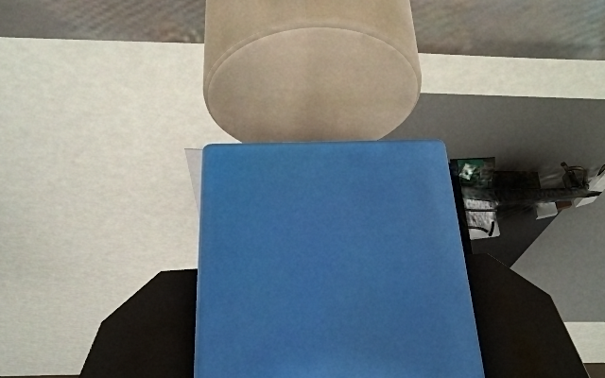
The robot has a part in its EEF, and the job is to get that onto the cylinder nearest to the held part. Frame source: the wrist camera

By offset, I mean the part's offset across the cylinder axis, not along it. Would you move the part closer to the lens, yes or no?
Yes
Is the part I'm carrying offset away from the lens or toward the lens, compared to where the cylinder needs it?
It's offset away from the lens.
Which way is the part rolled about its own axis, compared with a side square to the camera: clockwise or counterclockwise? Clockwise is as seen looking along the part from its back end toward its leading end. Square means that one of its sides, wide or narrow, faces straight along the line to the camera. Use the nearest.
clockwise
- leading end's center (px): x=318, y=201
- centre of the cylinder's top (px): x=312, y=101
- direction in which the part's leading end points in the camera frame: [-0.04, -0.87, 0.50]
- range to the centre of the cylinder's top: 9.6 cm
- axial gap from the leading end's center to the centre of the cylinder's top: 14.5 mm
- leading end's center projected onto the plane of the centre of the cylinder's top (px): x=313, y=109
